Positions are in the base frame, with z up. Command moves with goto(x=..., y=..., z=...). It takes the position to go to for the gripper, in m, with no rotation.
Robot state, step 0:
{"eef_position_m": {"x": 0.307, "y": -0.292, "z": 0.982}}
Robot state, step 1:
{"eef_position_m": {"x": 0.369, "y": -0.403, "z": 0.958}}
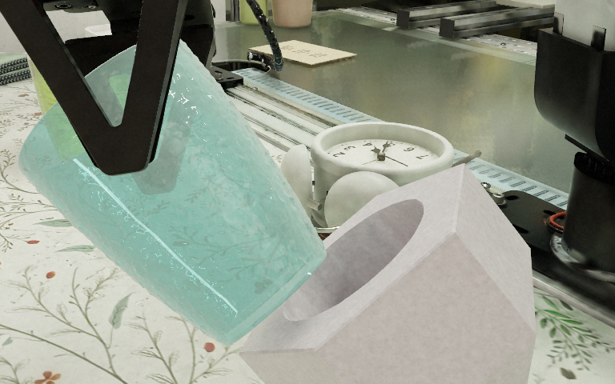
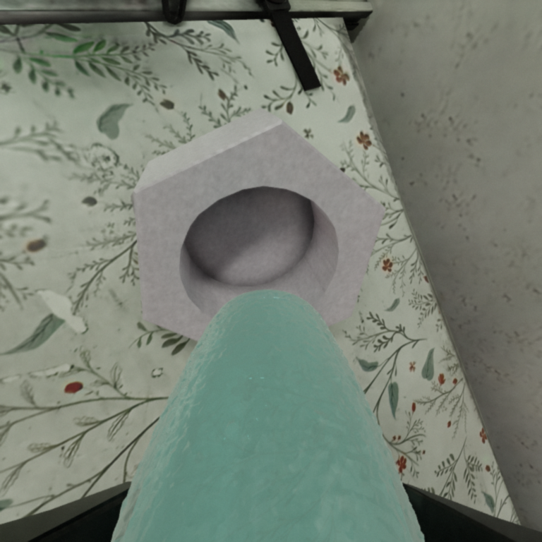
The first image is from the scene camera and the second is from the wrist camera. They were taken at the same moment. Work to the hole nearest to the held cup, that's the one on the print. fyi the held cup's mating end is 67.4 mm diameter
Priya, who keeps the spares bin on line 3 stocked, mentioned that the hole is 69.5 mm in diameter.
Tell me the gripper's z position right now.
0.958 m
